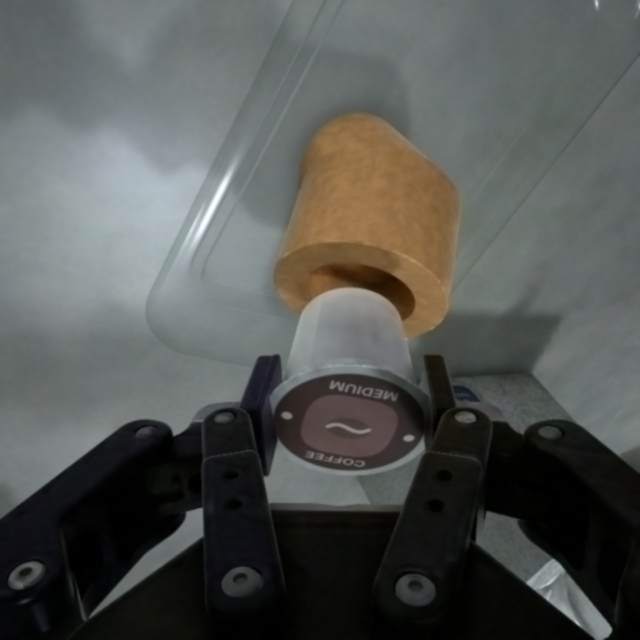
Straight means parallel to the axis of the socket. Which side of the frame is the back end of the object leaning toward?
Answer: Right
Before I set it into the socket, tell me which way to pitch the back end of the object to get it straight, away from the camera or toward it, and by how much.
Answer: Away from the camera by 20°
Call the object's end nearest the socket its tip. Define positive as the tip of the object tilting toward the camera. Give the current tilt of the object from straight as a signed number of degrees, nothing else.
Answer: -20
